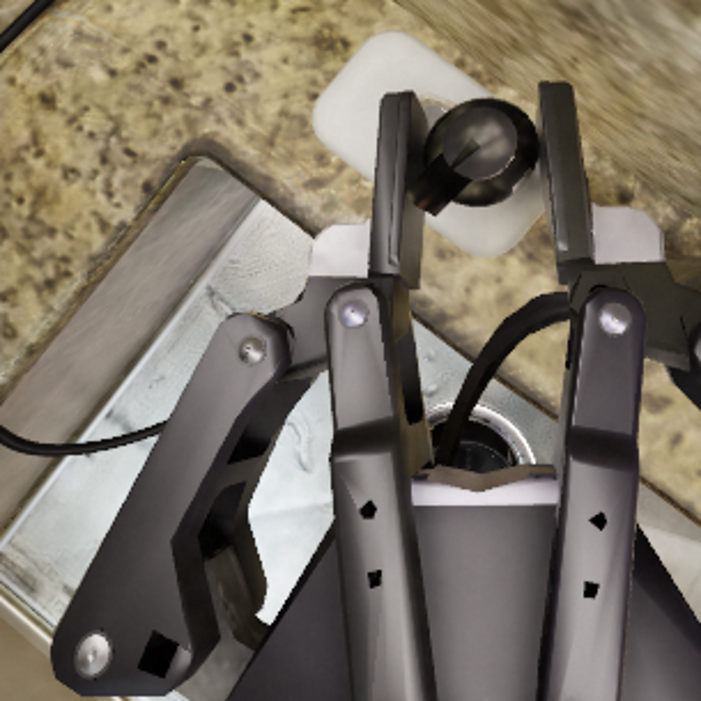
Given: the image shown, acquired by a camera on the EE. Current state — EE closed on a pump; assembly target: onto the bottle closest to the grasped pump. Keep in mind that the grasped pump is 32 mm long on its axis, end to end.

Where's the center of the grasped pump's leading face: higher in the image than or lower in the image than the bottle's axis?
lower
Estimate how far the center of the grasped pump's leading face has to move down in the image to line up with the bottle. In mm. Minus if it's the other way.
-6.5
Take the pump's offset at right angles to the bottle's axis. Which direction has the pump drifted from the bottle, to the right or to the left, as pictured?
It has drifted to the right.
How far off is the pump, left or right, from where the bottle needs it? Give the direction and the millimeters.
13.2 mm right
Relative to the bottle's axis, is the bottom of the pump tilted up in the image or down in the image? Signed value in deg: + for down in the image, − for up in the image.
-1
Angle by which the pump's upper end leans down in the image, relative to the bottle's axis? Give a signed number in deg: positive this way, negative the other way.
+1
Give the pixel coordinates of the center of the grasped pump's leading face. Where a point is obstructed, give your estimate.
[482, 156]
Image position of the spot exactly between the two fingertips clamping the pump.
[479, 111]
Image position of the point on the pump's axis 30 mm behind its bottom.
[479, 141]
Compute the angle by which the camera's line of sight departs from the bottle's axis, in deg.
11°
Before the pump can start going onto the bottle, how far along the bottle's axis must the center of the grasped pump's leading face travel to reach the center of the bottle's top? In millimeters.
Unclear when looking along the axis: about 0 to 11 mm. A side view would settle it.
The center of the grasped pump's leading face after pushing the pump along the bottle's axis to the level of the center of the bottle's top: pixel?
[482, 158]
